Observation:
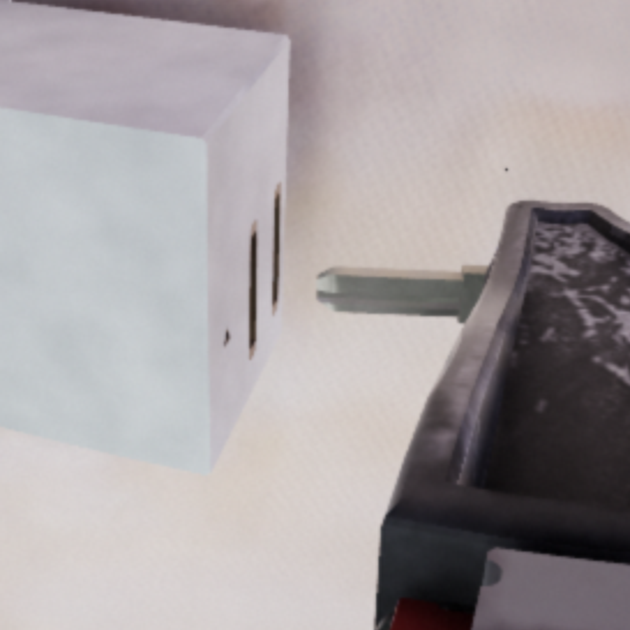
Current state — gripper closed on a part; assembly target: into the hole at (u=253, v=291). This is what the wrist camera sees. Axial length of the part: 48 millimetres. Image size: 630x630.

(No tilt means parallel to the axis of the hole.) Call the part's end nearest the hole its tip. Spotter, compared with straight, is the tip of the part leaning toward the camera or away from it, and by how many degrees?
Toward the camera, 9°
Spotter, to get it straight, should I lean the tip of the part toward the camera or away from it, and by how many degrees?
Away from the camera, 9°
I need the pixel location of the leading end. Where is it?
(316, 288)
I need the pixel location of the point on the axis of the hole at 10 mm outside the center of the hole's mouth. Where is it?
(325, 303)
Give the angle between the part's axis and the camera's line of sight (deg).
88°
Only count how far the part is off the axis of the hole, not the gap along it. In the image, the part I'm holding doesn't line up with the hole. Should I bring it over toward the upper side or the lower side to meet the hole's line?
lower
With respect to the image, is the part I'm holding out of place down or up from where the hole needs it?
up
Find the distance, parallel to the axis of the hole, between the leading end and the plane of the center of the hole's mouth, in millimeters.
10.1 mm
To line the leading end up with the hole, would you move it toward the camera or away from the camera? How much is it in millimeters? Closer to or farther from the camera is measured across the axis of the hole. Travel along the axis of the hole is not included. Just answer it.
away, 8.0 mm
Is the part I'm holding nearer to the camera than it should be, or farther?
It's nearer than it should be.
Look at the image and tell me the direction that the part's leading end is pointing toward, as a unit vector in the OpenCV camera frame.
[-1.00, -0.05, 0.01]
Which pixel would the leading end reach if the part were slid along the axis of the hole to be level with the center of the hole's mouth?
(240, 275)
